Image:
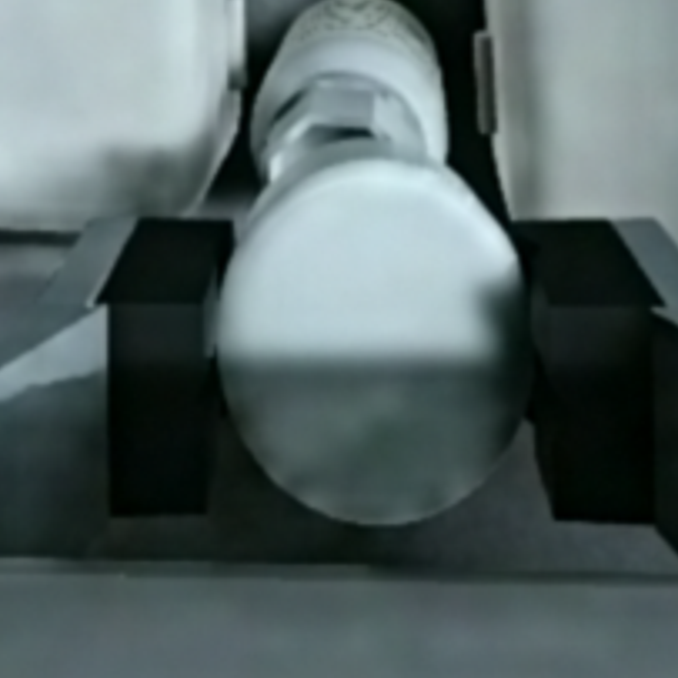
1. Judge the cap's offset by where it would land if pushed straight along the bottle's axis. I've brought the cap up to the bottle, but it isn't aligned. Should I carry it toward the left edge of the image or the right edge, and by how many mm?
The left edge, 5.0 mm

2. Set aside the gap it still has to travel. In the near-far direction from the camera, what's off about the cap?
It's too near the camera.

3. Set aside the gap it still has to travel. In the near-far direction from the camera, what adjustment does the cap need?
Move it farther from the camera.

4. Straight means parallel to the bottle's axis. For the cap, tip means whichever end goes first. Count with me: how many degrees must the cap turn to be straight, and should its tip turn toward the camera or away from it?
16 degrees, toward the camera.

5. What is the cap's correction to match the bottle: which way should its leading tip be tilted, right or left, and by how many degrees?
Right, 4 degrees
